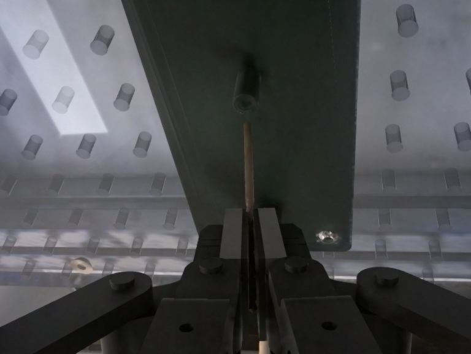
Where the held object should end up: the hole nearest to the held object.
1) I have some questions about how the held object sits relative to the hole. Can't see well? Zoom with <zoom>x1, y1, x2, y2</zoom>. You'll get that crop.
<zoom>180, 60, 330, 210</zoom>
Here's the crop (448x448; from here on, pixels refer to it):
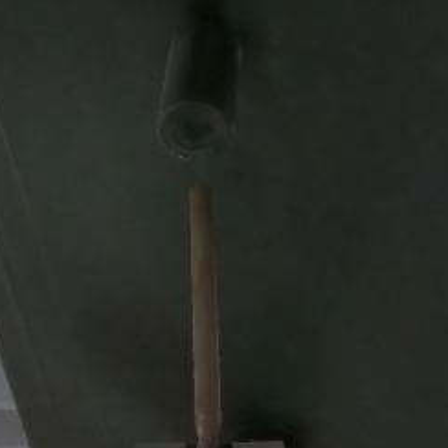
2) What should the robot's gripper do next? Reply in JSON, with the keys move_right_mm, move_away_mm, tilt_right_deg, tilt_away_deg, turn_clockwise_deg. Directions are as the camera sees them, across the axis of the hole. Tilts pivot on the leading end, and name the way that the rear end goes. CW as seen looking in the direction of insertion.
{"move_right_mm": -1.7, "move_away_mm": -6.2, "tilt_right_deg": -8, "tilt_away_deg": -12, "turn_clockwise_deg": 0}
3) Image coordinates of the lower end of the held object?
(201, 190)
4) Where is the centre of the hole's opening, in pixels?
(193, 133)
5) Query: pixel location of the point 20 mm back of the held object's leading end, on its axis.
(206, 354)
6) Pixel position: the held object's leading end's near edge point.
(202, 183)
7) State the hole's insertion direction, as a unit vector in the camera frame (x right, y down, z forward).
[0.11, -0.74, 0.66]
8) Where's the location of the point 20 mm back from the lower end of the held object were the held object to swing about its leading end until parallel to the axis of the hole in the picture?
(181, 327)
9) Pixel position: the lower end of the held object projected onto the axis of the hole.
(192, 144)
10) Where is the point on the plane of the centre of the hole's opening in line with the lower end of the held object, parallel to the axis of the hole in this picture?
(203, 179)
